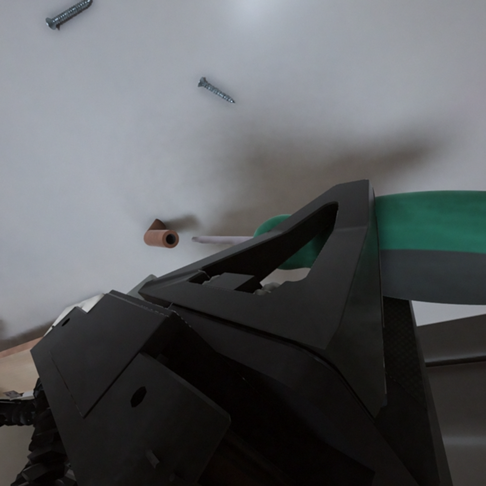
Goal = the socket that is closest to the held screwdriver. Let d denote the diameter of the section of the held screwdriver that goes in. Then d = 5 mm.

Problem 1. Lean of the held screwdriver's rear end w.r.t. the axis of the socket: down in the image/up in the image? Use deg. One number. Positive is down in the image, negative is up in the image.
-1
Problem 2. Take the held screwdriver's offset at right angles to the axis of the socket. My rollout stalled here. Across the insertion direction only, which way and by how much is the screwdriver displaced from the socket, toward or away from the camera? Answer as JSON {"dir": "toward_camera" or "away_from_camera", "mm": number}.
{"dir": "away_from_camera", "mm": 4}
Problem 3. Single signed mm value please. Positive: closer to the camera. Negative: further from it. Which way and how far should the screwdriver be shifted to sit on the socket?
4
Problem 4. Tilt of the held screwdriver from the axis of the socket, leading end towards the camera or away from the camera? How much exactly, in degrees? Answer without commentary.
0 degrees
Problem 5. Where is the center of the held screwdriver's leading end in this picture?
(191, 239)
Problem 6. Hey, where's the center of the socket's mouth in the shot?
(170, 239)
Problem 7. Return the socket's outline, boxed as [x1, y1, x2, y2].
[165, 234, 175, 244]
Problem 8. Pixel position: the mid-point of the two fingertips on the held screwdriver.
(369, 223)
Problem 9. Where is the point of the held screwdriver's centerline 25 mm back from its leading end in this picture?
(210, 239)
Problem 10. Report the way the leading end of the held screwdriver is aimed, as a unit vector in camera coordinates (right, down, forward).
[-0.63, -0.02, 0.78]
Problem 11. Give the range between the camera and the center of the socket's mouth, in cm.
23.7 cm
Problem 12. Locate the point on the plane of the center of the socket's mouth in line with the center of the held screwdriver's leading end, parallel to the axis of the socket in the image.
(175, 238)
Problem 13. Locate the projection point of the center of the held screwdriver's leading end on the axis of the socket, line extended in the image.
(187, 240)
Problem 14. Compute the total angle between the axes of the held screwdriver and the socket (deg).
1
